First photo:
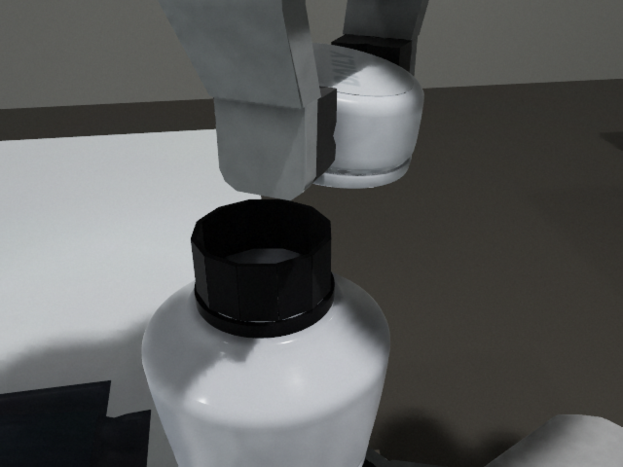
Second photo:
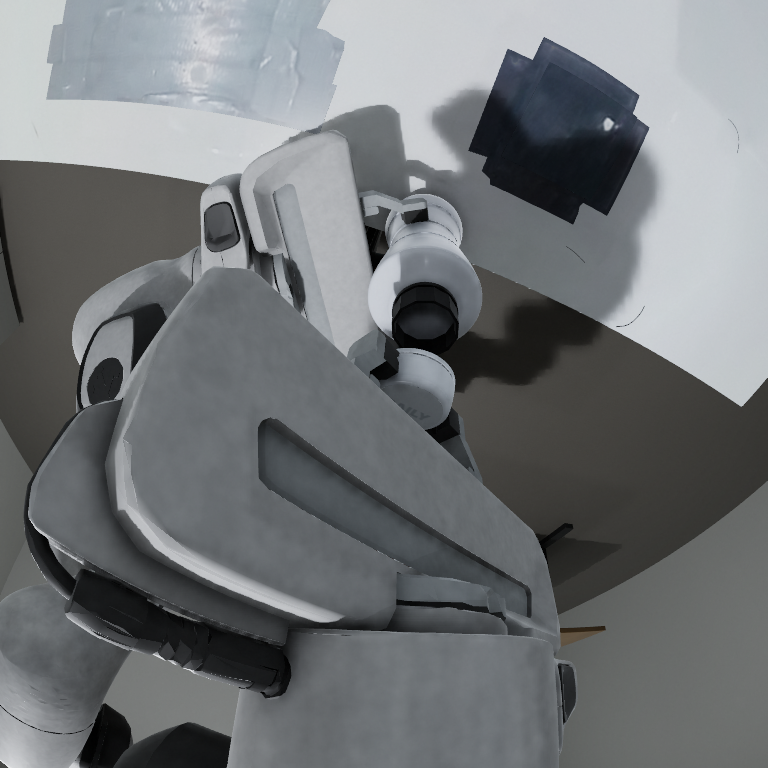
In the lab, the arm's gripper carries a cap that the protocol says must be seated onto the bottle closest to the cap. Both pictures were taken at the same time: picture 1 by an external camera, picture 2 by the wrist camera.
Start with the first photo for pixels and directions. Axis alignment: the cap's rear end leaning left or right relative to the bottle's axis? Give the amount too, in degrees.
Right, 11°

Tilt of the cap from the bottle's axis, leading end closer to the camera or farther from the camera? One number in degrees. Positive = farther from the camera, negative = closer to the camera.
3

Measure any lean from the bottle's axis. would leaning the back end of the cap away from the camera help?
yes

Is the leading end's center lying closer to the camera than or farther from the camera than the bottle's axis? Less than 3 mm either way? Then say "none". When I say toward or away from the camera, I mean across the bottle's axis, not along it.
none
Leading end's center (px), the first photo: (323, 146)
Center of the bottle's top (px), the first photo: (262, 229)
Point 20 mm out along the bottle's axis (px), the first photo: (258, 152)
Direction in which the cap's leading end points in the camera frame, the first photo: [-0.18, 0.83, 0.53]
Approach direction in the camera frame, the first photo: [0.01, 0.87, 0.49]
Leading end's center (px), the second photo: (413, 377)
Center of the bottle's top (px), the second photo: (425, 330)
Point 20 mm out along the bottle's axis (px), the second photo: (425, 353)
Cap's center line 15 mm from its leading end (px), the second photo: (408, 401)
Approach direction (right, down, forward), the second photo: [0.08, -0.65, 0.75]
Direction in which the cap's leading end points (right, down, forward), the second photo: [0.21, -0.74, 0.64]
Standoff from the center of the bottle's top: 20.5 mm
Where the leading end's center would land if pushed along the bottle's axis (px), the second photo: (414, 352)
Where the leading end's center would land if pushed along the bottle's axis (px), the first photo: (323, 224)
